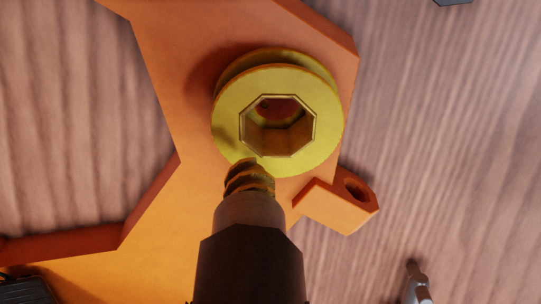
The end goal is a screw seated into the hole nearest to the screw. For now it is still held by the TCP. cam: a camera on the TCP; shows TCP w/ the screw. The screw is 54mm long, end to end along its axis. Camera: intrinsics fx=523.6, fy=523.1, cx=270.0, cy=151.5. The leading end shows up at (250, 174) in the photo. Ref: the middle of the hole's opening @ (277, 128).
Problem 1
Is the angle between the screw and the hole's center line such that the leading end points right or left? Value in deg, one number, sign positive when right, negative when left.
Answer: 0
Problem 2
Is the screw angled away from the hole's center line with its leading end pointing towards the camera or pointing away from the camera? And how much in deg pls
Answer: 0°
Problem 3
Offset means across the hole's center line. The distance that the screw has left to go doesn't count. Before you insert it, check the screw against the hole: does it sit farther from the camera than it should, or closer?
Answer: Farther
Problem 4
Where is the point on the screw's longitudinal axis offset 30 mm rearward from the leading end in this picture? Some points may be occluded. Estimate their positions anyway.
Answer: (248, 269)
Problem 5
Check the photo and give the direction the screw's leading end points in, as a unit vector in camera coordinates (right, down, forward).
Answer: [-0.02, -0.60, 0.80]
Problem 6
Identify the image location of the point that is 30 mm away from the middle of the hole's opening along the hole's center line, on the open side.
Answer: (282, 208)
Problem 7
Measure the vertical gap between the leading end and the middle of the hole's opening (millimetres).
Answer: 10 mm
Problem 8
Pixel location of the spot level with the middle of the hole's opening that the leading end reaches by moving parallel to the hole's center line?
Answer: (250, 149)
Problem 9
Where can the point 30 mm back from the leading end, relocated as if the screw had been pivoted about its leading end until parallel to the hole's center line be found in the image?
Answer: (249, 268)
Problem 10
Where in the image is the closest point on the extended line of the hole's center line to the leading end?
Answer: (278, 152)
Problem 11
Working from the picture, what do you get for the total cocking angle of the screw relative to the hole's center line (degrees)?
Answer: 0°
